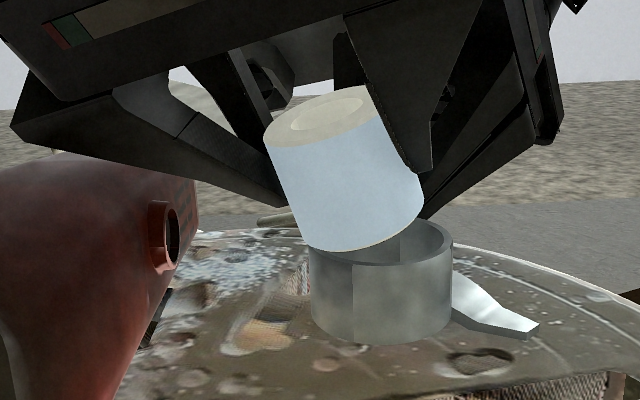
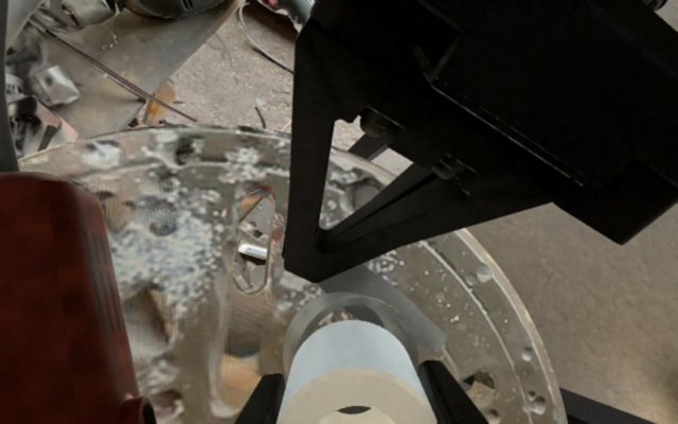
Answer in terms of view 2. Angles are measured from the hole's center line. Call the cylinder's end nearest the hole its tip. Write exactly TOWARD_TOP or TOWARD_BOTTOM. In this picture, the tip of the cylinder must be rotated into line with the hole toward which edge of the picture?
TOWARD_BOTTOM
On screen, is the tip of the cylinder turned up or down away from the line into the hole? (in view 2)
up
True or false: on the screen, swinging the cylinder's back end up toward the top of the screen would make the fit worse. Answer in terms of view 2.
False
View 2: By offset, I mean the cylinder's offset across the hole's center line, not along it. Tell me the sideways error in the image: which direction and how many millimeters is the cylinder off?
Left, 4.1 mm
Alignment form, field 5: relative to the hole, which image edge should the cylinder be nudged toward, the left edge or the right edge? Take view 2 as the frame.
Right edge
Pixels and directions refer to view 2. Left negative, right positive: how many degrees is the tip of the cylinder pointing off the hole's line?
15°
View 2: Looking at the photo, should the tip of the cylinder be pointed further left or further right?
It should be pointed further left.
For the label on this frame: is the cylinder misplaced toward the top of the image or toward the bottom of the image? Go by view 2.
Bottom
